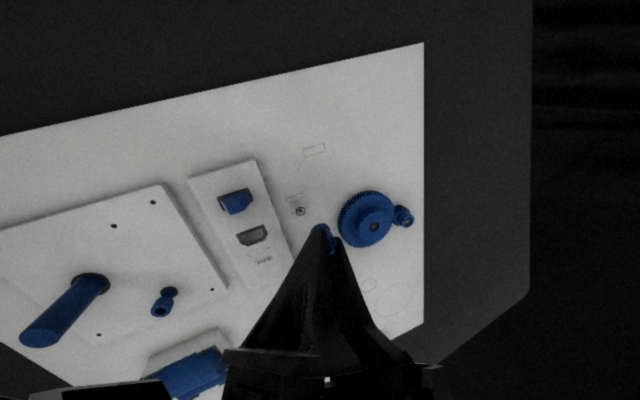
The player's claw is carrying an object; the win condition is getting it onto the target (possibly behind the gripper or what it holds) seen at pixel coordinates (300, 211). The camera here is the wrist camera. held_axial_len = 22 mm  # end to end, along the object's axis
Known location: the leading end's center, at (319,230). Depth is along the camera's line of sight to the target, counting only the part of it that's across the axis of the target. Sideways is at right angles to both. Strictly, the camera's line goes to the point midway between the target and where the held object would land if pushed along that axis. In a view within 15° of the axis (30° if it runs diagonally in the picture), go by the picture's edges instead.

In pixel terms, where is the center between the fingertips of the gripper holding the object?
(324,234)
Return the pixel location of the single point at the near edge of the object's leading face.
(315,224)
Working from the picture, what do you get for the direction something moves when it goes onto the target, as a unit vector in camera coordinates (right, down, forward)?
[-0.30, -0.36, 0.88]
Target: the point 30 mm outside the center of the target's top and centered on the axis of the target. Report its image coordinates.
(310,229)
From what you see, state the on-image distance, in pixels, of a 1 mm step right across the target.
1.2
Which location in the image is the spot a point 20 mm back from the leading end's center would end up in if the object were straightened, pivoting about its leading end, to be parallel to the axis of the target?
(328,246)
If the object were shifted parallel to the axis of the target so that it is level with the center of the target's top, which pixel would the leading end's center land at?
(309,214)
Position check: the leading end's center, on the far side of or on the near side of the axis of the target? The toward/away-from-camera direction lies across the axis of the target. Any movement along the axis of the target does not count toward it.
far side
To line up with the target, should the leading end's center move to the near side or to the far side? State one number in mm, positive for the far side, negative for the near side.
-6.0
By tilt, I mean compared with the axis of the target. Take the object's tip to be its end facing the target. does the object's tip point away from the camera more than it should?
no
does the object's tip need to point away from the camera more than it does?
yes
